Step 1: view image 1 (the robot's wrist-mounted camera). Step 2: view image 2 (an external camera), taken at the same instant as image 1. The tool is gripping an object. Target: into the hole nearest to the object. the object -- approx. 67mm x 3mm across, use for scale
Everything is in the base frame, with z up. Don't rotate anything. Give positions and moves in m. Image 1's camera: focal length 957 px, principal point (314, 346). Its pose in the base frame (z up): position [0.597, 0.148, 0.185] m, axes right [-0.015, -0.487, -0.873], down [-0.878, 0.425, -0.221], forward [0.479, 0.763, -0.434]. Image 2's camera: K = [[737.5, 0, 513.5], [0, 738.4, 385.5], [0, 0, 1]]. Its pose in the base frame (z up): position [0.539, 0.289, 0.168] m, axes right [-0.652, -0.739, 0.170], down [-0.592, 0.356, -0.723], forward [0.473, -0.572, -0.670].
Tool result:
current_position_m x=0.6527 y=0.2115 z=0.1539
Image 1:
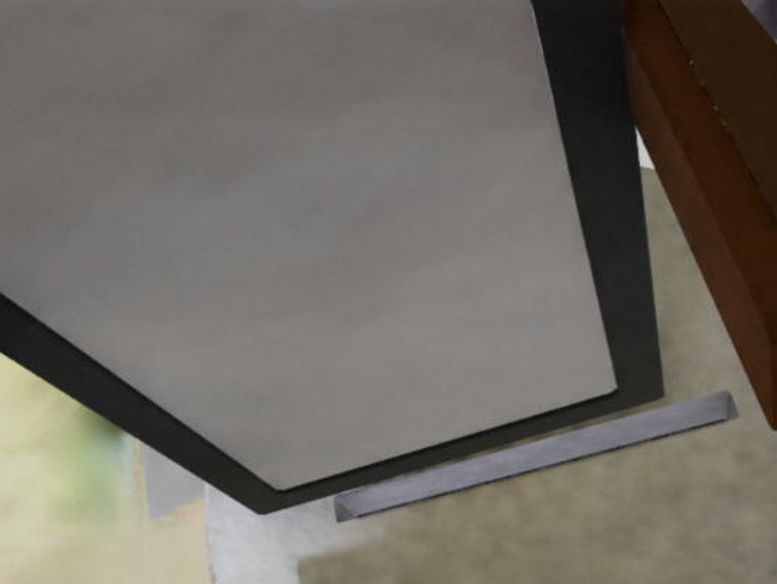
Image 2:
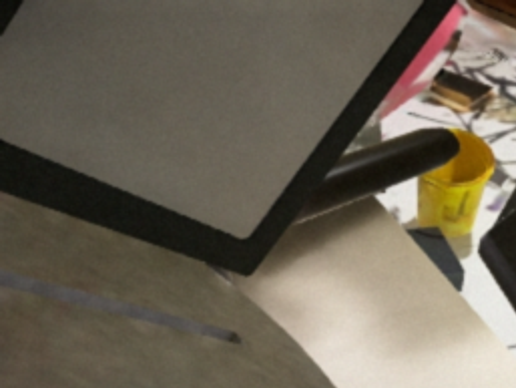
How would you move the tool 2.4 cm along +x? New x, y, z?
x=0.6767 y=0.2115 z=0.1539
